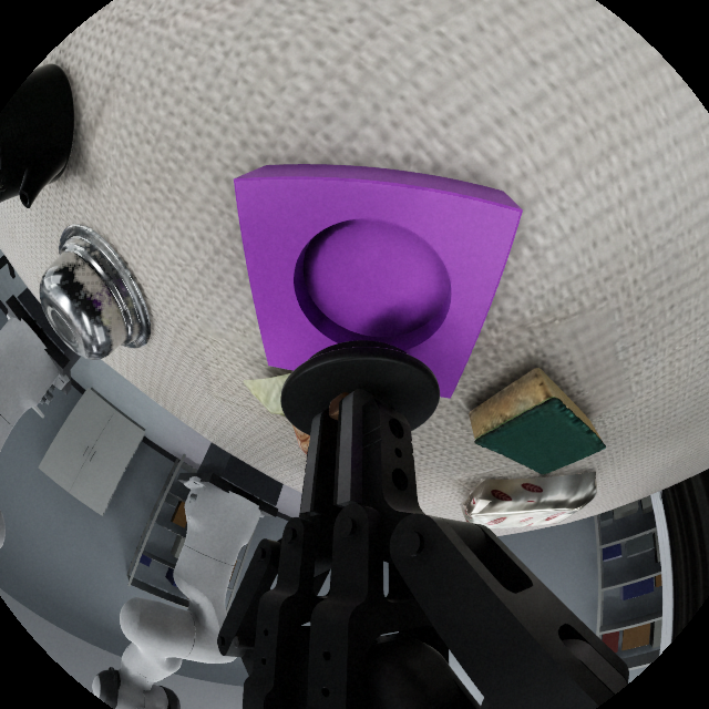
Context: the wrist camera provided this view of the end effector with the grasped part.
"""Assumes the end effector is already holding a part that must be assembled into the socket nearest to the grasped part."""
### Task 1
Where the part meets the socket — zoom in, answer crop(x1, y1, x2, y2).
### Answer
crop(220, 160, 540, 480)
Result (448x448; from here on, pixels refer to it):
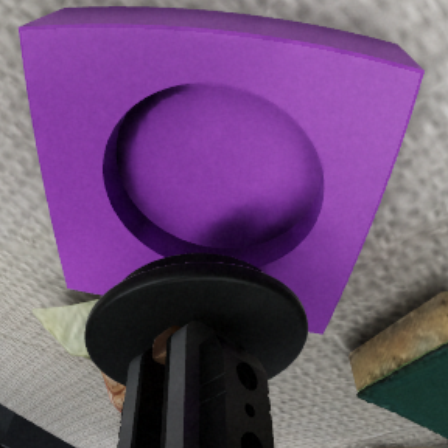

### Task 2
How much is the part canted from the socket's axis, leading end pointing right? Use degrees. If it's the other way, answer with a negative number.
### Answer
-13.6

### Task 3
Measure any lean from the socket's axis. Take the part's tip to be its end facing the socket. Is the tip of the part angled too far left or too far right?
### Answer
Too far left

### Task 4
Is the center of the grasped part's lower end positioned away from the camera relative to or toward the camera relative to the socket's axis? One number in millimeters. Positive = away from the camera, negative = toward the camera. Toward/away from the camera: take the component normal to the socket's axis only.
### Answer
26

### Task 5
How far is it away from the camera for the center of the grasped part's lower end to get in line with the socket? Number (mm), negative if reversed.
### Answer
-26

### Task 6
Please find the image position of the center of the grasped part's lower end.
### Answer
x=195, y=313

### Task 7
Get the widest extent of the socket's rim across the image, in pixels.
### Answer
224

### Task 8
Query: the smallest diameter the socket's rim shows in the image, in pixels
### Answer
185

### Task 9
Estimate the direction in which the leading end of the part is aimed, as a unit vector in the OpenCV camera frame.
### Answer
[-0.04, -0.73, 0.68]

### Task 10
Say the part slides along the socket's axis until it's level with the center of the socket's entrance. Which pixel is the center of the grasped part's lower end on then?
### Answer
x=208, y=260

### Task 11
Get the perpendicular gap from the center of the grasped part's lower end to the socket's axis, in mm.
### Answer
27
